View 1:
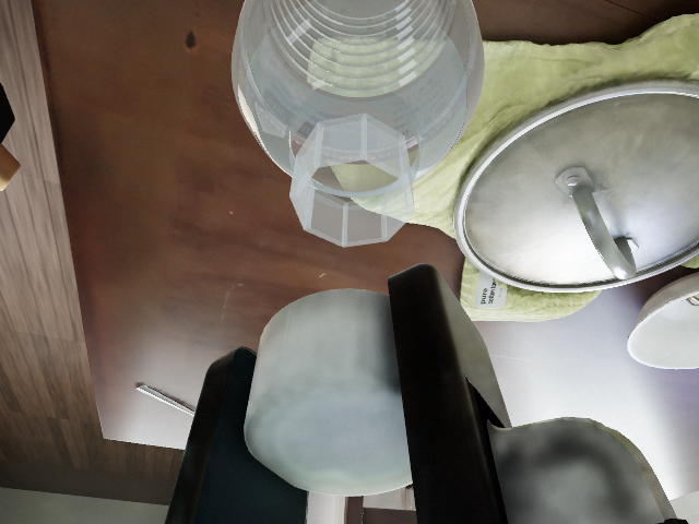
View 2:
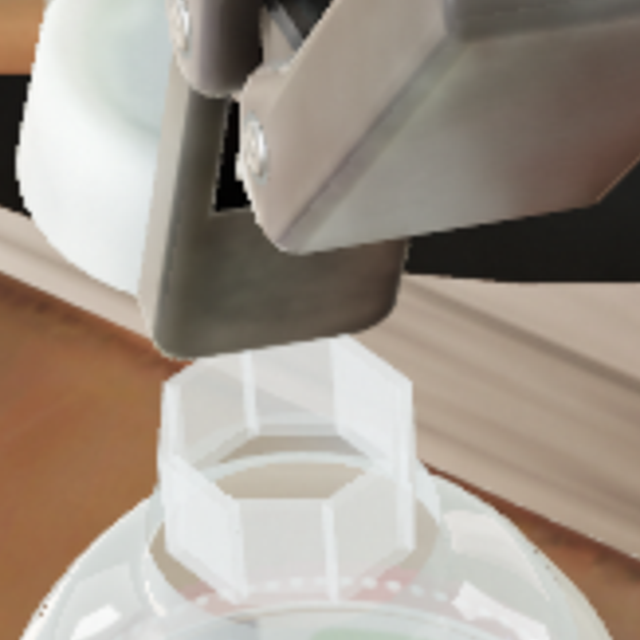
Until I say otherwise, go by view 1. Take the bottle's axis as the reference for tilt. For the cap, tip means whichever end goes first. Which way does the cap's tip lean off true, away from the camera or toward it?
Away

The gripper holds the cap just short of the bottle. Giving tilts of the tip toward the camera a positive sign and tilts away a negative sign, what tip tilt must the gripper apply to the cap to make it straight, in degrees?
+12.2°

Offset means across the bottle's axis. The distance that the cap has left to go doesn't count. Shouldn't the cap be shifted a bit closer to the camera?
Yes
